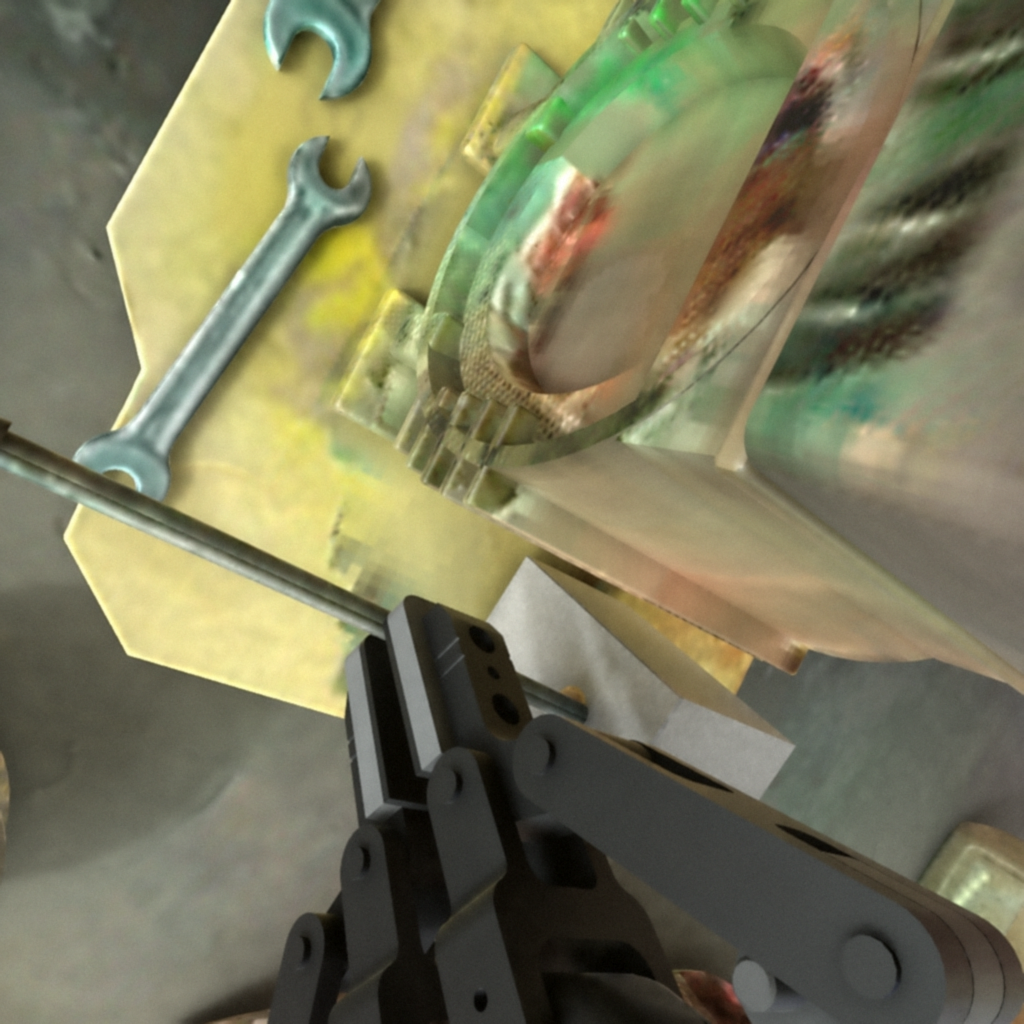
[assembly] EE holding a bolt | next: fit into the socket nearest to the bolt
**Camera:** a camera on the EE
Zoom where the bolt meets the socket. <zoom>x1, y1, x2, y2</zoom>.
<zoom>500, 640, 640, 780</zoom>
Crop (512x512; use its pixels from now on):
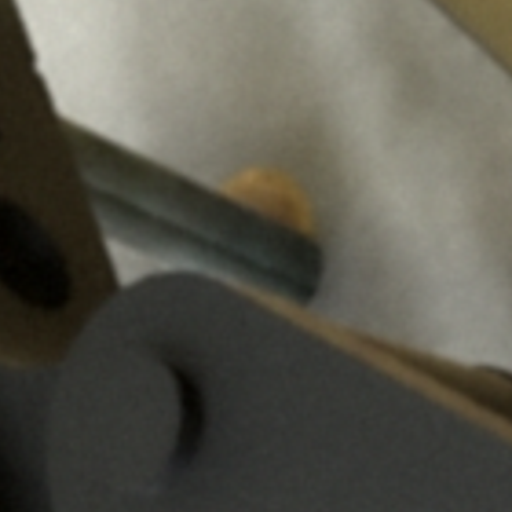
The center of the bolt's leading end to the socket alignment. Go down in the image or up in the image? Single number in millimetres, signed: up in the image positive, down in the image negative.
0.0
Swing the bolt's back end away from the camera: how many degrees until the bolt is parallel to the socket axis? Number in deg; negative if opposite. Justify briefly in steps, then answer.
Leading end at (291,275)
10 mm back along its center line: (187,226)
If it were straight, that would be at (184,236)
The difference has a component of 0.5 px away from the camera
At about 10.26 px/mm, that's 0.5 / 10.26 = 0.0 mm
Its back end leans asin(0.0 / 10) = 0° that way
Answer: 0
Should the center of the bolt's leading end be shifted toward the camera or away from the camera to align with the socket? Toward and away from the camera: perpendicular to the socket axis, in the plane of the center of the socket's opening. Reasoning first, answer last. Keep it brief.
Leading end at (291,275), socket at (247,258)
Gap along the axis ≈ 0.2 mm
Pushed straight in, it lands at (293,275)
Its miss has a component of 49.3 px toward the camera
Scale that way ≈ 10.25 px/mm
Offset = 49.3 / 10.25 = 4.8 mm
Answer: Away
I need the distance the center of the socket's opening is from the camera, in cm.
19.7 cm
